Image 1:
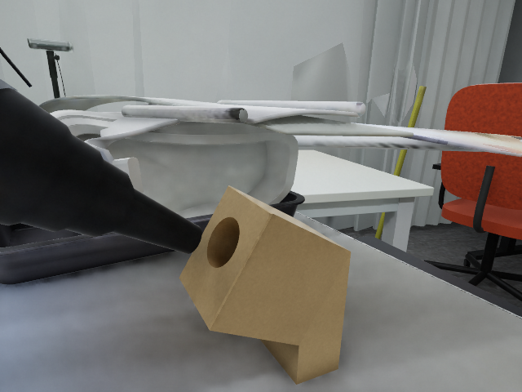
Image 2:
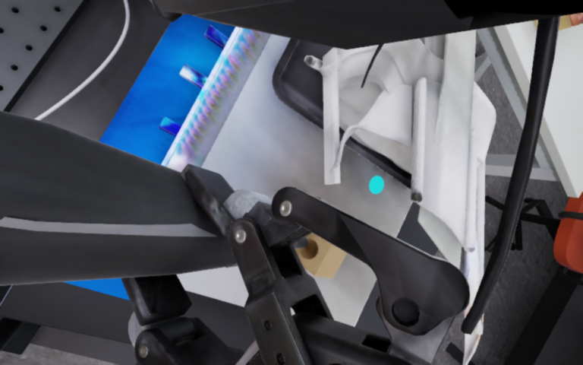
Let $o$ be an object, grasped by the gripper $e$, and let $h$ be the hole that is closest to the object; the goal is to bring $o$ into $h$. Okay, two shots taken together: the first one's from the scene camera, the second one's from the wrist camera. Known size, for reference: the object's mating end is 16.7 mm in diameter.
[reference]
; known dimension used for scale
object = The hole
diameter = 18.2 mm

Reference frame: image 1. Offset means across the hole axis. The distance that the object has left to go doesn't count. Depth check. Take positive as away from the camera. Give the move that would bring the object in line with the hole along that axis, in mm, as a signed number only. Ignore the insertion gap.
-4
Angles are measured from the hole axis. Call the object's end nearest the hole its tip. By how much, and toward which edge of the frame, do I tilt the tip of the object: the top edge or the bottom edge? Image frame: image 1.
3° toward the top edge
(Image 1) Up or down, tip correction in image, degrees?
Up 3°
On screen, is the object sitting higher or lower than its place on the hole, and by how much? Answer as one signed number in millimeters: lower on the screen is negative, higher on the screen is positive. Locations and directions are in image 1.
-3 mm
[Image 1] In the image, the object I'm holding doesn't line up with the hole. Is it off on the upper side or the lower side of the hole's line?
lower
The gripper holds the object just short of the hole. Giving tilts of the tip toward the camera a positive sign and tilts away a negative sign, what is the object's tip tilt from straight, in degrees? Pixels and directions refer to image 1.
-4°
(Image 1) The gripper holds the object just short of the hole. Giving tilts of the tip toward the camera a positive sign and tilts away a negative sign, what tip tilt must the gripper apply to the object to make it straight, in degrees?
+4°
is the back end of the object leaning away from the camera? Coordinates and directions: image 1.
no
